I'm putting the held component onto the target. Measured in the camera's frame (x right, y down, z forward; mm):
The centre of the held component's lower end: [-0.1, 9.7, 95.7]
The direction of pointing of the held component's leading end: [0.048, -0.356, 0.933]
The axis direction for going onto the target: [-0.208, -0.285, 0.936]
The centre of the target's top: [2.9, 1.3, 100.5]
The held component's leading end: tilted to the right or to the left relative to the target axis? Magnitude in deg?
15 degrees right

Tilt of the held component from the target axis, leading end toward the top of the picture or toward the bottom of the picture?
up

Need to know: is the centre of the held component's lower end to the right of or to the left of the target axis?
left

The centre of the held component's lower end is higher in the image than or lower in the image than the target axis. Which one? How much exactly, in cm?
0.66 cm lower
